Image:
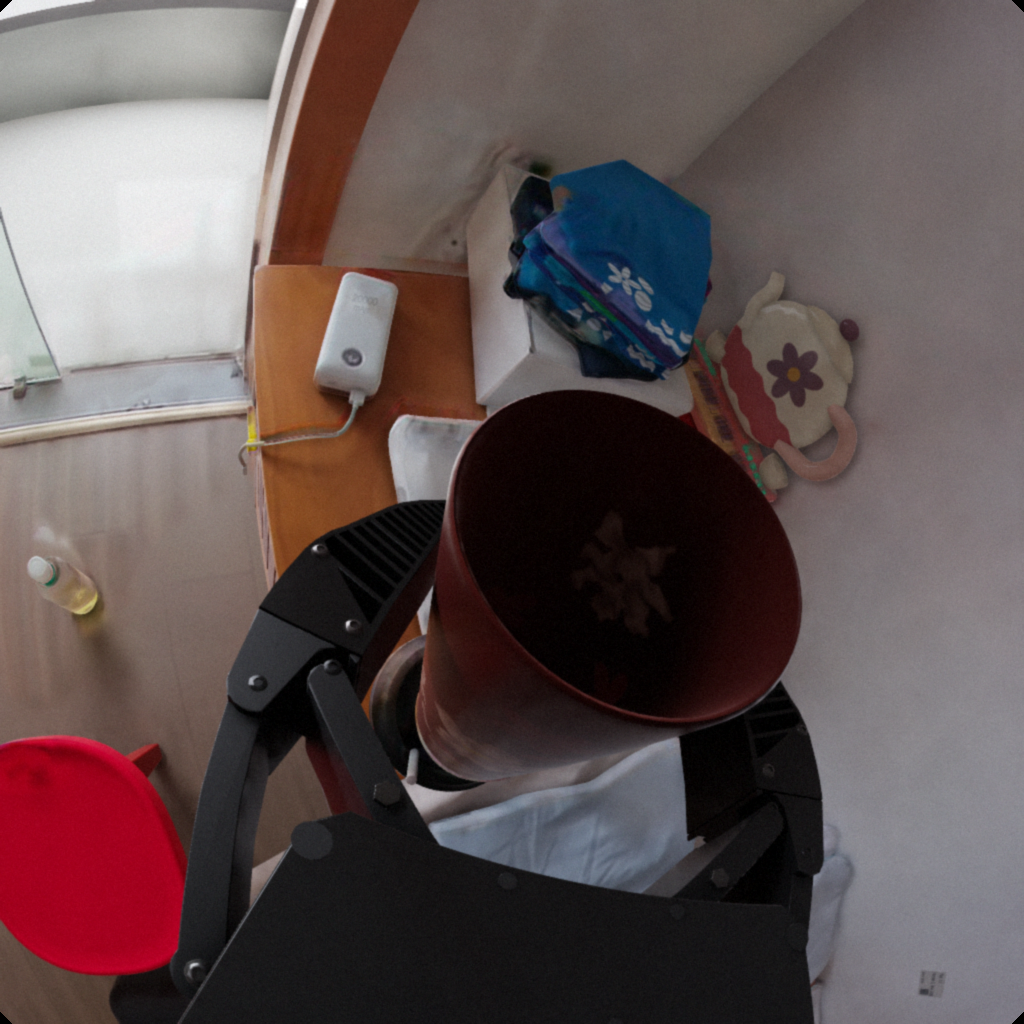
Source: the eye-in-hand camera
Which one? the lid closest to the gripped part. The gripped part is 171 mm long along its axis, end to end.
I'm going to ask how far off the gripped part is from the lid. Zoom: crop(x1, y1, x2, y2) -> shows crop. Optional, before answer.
crop(350, 424, 950, 1024)
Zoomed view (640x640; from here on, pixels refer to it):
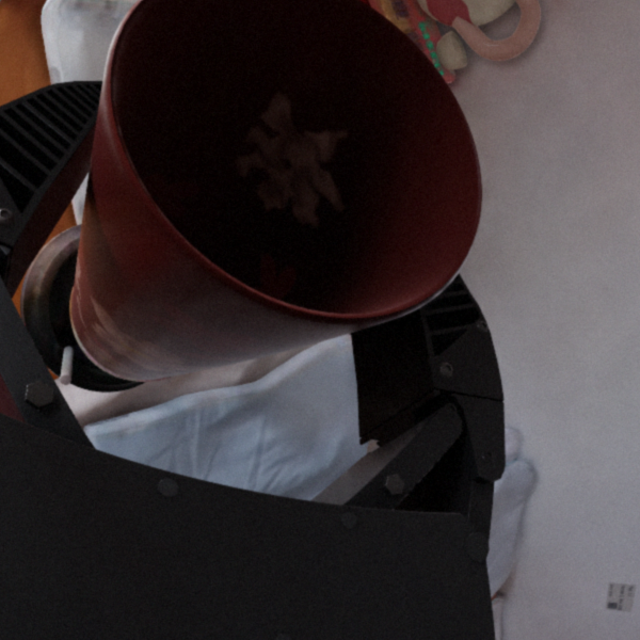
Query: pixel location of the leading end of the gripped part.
(138, 315)
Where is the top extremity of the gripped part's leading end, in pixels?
(140, 252)
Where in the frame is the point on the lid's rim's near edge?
(47, 298)
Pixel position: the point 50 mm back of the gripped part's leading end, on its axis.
(165, 286)
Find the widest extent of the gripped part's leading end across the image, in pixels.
136 px
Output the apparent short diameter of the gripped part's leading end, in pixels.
127 px
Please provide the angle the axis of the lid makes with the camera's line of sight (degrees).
22°
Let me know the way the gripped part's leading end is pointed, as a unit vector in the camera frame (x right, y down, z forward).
[-0.26, 0.59, 0.77]
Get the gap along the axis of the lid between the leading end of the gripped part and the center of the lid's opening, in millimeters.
21 mm
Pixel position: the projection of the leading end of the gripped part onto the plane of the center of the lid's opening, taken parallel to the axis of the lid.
(121, 313)
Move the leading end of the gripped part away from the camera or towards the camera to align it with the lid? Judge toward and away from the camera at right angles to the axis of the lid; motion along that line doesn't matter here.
Towards
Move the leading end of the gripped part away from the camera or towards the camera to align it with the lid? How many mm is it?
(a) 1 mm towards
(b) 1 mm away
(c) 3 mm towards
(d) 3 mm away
c
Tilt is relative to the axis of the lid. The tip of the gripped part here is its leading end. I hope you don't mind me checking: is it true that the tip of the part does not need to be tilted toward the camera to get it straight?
No
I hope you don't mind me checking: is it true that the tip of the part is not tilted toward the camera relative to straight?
Yes
